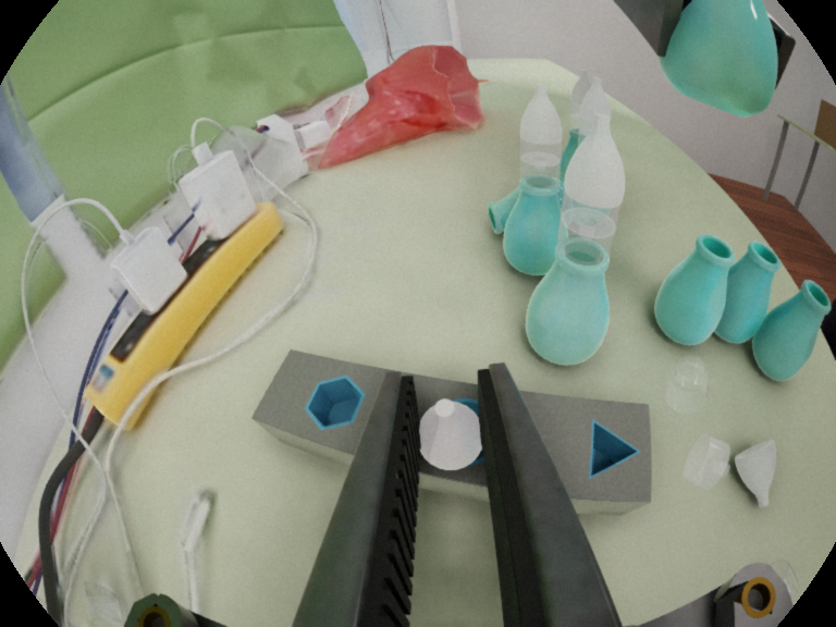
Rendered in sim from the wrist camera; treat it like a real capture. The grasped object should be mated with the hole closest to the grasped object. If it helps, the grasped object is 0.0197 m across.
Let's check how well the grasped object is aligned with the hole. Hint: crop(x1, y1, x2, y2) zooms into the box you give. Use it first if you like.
crop(370, 360, 540, 530)
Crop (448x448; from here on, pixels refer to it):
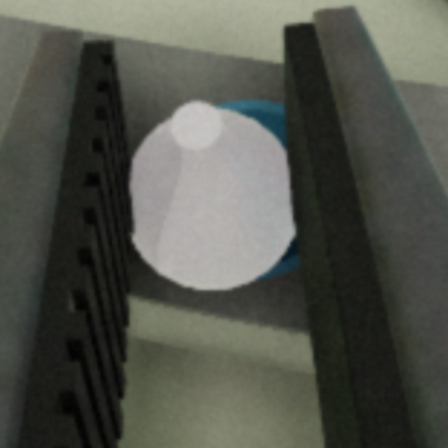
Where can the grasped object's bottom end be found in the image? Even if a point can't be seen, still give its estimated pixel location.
(213, 209)
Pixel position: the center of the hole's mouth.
(247, 186)
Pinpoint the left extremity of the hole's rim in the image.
(160, 197)
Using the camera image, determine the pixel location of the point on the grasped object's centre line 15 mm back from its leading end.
(205, 166)
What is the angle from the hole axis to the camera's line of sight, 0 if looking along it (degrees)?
22
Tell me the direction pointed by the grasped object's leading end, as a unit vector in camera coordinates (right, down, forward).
[0.15, 0.63, 0.76]
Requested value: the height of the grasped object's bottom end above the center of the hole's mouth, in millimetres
3
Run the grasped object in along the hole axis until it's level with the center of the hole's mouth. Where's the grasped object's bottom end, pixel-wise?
(215, 217)
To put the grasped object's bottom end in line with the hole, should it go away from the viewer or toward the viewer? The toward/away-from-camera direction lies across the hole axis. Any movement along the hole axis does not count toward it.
Away
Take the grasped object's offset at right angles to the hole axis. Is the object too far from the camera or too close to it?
Too close to the camera, by 4 mm.
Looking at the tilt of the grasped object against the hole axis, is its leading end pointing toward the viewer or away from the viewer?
Away
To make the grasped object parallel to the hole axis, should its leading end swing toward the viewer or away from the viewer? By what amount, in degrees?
4 degrees toward
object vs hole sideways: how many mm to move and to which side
4 mm, right
